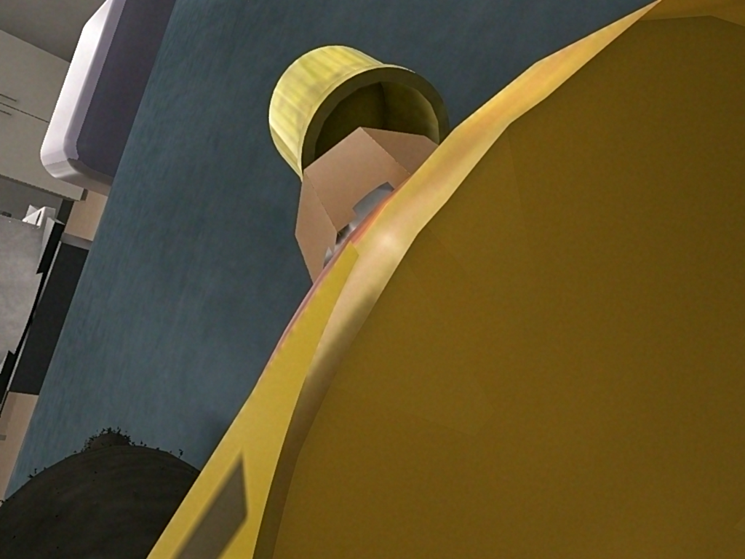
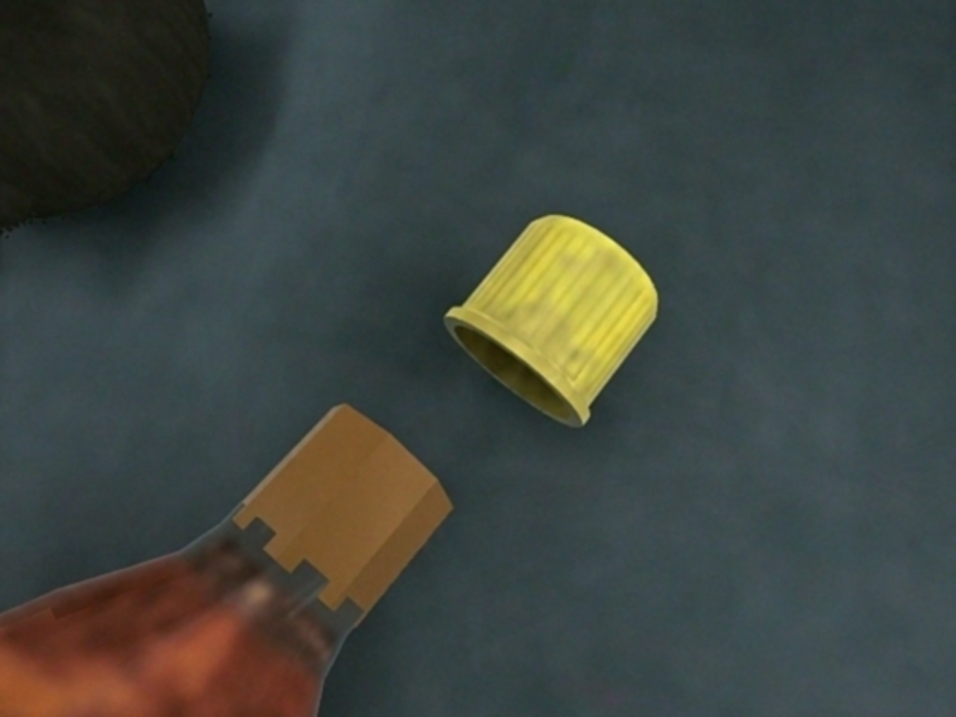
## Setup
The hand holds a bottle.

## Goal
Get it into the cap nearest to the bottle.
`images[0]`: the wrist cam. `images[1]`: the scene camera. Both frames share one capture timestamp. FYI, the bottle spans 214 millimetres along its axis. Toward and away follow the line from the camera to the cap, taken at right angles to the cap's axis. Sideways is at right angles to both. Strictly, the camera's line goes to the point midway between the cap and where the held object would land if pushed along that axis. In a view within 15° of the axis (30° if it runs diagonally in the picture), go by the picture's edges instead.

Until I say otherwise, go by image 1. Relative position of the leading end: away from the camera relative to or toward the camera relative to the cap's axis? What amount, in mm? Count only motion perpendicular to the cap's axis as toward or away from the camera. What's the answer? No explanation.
Toward, 10.5 mm
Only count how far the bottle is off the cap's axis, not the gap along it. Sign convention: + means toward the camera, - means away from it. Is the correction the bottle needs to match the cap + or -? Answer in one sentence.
The correction is -.
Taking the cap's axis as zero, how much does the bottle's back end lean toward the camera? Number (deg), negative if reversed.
12
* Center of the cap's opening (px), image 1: (379, 152)
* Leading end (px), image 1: (377, 209)
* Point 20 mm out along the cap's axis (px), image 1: (429, 193)
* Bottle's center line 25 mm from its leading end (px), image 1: (433, 284)
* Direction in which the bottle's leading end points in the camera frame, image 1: [-0.26, -0.46, 0.85]
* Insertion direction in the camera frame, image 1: [-0.43, -0.52, 0.74]
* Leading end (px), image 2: (392, 456)
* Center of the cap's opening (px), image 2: (511, 373)
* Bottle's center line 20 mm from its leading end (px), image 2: (306, 552)
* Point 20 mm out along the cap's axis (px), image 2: (445, 456)
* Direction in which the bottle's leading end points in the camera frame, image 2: [0.62, -0.70, 0.36]
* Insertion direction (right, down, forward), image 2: [0.62, -0.77, 0.17]
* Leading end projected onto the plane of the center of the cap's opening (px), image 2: (486, 339)
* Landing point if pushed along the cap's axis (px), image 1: (318, 152)
